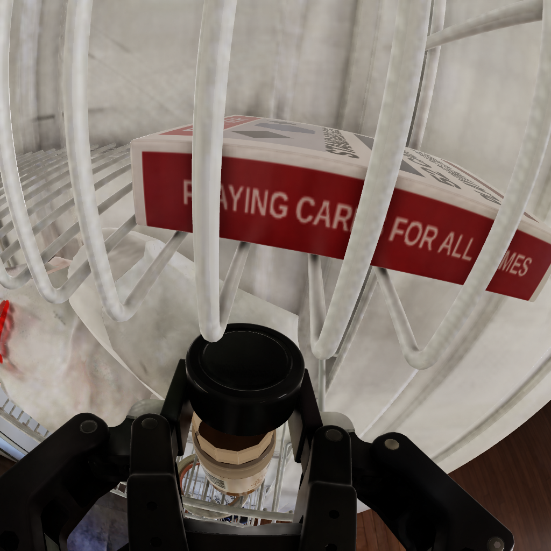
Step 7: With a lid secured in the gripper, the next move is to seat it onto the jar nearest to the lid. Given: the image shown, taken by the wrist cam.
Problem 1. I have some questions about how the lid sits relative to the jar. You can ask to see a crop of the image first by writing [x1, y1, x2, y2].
[170, 290, 360, 480]
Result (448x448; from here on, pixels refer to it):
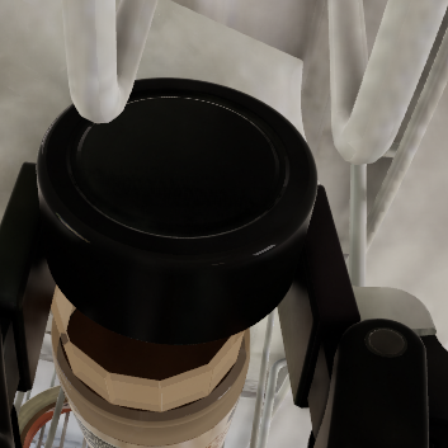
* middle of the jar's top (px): (149, 295)
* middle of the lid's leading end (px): (171, 240)
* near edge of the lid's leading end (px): (171, 345)
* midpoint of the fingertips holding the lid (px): (172, 215)
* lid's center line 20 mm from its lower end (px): (178, 156)
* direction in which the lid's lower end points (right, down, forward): [-0.12, 0.90, 0.41]
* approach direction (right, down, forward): [-0.12, 0.81, 0.57]
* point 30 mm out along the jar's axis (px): (149, 211)
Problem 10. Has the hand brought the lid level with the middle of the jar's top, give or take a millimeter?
no
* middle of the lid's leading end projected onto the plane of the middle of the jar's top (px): (169, 281)
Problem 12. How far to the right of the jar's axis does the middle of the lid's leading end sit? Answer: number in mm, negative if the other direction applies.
3.8
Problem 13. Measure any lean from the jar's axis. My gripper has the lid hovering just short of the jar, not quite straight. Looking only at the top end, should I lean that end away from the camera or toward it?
Toward the camera.
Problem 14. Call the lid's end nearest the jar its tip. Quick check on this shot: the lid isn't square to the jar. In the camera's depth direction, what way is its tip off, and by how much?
Toward the camera, 10.2°
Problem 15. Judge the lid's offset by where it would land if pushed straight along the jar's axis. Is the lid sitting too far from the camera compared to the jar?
Yes
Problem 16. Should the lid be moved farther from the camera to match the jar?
No
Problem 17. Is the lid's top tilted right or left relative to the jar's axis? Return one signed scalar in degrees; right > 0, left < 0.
1.1
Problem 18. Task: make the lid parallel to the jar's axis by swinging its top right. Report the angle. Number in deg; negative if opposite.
-1.1
